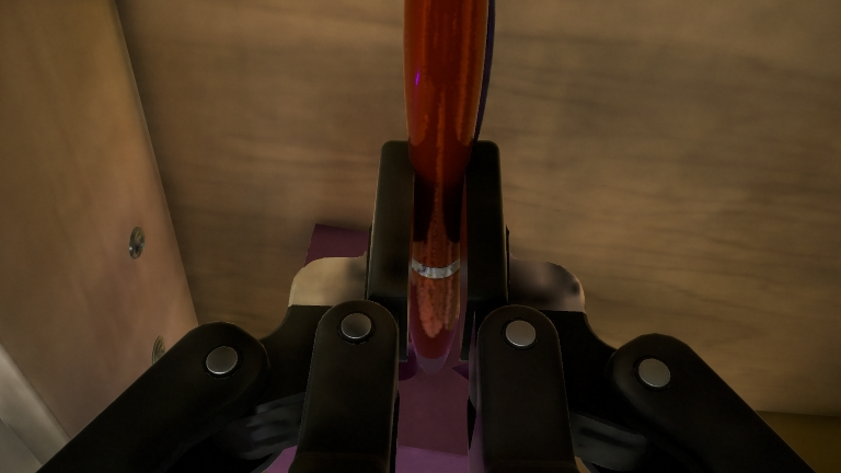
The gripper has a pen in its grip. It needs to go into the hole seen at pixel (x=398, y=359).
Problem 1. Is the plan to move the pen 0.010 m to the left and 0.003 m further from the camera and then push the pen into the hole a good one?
Not yet. Swing the pen's back end 6 deg to the right, pivoting on its leading end. Then make that move, and push it straight in.
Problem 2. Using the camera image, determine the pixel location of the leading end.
(430, 369)
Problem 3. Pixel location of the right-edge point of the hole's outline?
(421, 365)
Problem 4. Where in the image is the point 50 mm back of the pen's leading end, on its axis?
(435, 265)
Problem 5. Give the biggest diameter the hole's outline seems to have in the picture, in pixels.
47 px
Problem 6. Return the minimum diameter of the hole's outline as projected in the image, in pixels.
41 px
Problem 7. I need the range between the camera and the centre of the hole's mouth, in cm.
20.0 cm
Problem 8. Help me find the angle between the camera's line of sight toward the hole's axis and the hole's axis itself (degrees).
29 deg
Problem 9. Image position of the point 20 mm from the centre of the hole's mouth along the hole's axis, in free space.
(405, 324)
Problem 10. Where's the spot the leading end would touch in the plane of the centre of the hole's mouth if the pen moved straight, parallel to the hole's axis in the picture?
(428, 377)
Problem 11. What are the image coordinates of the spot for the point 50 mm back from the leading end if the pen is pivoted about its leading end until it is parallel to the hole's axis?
(460, 265)
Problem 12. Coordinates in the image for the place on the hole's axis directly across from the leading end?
(400, 351)
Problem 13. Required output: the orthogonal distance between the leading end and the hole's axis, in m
0.010 m
